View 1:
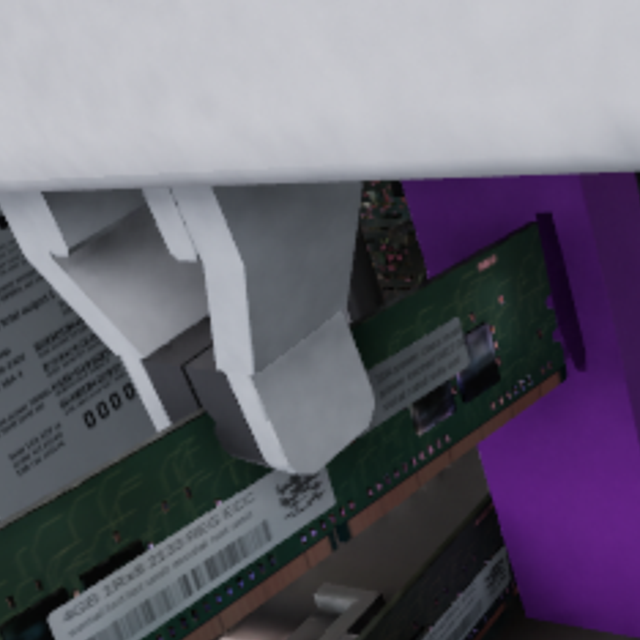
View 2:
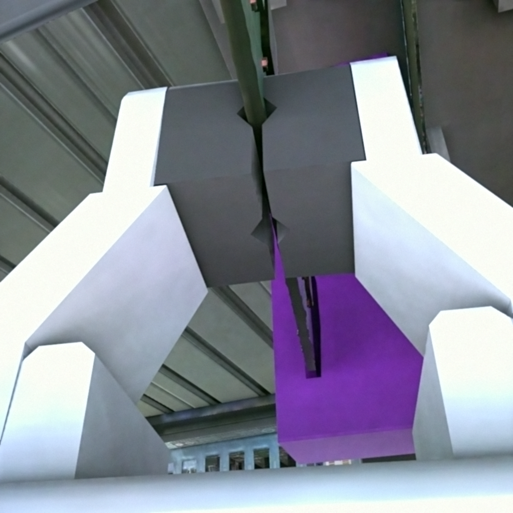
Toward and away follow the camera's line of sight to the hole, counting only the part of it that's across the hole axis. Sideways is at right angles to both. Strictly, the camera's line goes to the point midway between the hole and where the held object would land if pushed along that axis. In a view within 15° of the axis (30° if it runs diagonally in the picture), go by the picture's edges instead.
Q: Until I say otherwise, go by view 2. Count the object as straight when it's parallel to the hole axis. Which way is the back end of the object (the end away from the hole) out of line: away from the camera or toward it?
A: Toward it
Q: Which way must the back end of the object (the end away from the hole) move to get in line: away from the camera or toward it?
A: Away from the camera
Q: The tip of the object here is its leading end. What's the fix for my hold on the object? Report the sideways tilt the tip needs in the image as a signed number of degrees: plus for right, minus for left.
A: 6°
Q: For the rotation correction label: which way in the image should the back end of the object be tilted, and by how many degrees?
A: Left, 6°
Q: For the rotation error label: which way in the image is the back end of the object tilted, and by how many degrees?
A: Right, 6°
